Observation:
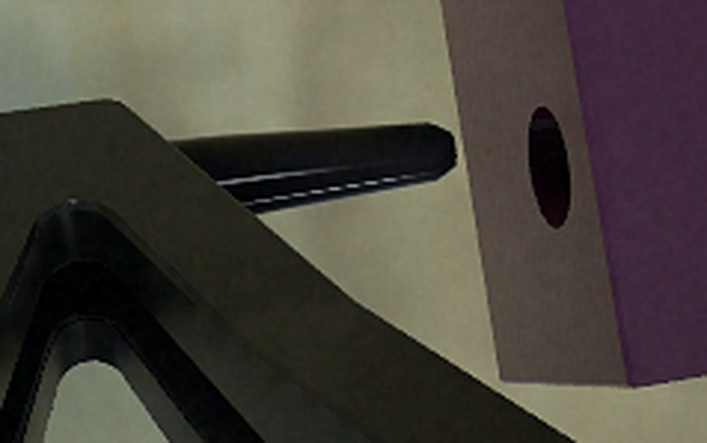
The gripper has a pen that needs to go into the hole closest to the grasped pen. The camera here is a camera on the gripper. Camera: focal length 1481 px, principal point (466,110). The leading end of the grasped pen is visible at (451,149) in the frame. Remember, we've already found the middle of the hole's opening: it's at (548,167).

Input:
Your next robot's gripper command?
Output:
Shift the pen 2.9 mm toward the bottom of the picture and 4.0 mm to the near side. Then slide it straight in.
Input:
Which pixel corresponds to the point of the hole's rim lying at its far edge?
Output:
(529,169)
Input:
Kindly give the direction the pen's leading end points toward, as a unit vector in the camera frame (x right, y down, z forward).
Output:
[0.96, -0.11, 0.27]
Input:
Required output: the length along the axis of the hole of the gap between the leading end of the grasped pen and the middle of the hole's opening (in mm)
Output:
8.2 mm
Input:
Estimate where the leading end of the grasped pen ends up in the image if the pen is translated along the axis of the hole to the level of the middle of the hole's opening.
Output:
(531,139)
